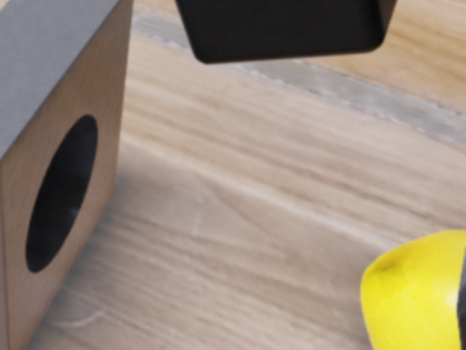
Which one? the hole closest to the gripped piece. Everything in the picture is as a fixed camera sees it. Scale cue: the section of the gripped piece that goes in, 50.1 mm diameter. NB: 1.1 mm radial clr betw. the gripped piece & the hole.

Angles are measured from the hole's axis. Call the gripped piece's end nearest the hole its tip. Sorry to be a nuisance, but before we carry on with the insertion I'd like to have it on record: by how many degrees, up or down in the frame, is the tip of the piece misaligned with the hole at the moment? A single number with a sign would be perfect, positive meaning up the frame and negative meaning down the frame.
+7°
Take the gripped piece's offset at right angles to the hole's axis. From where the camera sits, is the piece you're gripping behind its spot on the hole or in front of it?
Behind
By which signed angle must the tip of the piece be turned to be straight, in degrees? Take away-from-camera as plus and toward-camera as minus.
+8°
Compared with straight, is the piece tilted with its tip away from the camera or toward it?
It's tilted with its tip toward the camera.
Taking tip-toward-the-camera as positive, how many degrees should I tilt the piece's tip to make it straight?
-8 degrees
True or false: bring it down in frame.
True
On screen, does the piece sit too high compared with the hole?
Yes
